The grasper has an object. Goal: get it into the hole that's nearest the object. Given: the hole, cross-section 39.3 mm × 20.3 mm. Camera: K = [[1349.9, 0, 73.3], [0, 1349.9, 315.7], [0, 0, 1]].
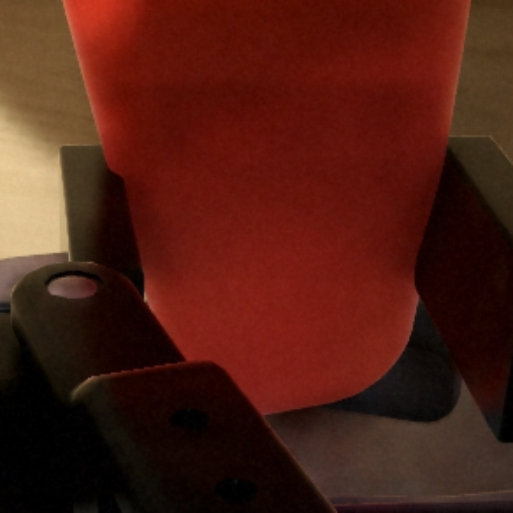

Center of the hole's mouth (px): [336, 349]
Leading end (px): [287, 373]
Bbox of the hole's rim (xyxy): [203, 276, 470, 428]
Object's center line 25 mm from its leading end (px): [282, 286]
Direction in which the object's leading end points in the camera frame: [0.16, 0.53, 0.83]
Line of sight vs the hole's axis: 23.9°
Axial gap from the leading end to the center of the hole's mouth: 1.4 mm
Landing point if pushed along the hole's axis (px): [287, 376]
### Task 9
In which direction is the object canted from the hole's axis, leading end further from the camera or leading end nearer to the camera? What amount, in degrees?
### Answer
6.5° nearer
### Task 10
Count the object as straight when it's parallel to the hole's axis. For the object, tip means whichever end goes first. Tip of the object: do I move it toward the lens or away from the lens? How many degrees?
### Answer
Away from the lens, 6.5°
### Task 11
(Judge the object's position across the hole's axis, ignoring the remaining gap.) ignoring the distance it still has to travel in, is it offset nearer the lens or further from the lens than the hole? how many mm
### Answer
nearer the lens, 5.1 mm
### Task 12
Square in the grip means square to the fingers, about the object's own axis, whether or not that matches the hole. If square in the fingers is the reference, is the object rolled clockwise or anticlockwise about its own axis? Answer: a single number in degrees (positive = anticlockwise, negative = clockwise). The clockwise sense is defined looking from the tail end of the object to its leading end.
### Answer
4.8
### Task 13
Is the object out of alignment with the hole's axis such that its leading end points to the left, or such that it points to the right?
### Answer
Right
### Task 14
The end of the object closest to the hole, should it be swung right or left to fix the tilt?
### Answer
It should be swung left.
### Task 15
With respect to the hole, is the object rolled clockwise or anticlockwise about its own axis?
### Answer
Anticlockwise
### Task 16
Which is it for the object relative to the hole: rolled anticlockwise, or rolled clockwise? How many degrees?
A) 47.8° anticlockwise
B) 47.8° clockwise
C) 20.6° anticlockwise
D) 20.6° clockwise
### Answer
C
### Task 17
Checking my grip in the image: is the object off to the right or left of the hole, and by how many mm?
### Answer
Left, 7.5 mm
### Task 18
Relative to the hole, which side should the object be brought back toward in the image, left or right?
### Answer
Right
